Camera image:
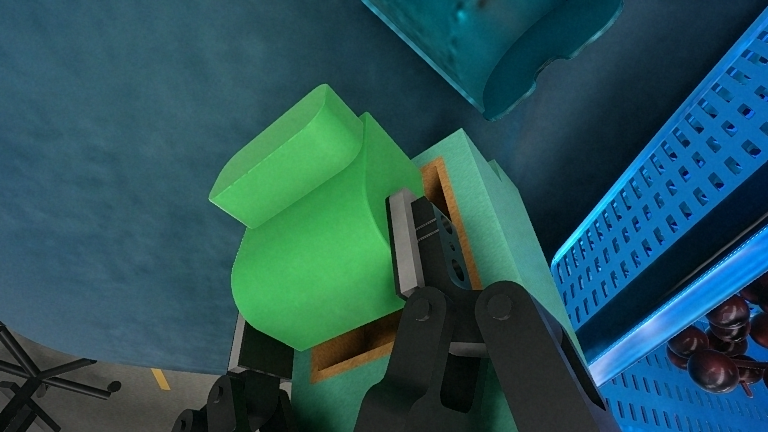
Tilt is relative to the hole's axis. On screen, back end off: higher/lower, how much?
Higher, 3.7°

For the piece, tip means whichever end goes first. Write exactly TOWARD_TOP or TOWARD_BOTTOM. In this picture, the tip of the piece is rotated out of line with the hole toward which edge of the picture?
TOWARD_BOTTOM

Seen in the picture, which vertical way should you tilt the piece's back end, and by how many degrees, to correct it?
Down, 3.7°

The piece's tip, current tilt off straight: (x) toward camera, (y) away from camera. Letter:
x

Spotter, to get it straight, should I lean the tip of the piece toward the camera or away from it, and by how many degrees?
Away from the camera, 5.1°

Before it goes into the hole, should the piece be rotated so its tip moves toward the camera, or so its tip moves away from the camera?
It should be rotated so its tip moves away from the camera.

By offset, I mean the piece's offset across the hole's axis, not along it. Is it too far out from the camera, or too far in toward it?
Too far out from the camera, 5 mm.

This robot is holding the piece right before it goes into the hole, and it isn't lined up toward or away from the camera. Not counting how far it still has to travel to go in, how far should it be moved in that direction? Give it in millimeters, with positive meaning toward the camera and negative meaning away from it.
+5 mm

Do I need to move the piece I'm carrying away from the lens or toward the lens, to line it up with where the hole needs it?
I need to move it toward the lens.
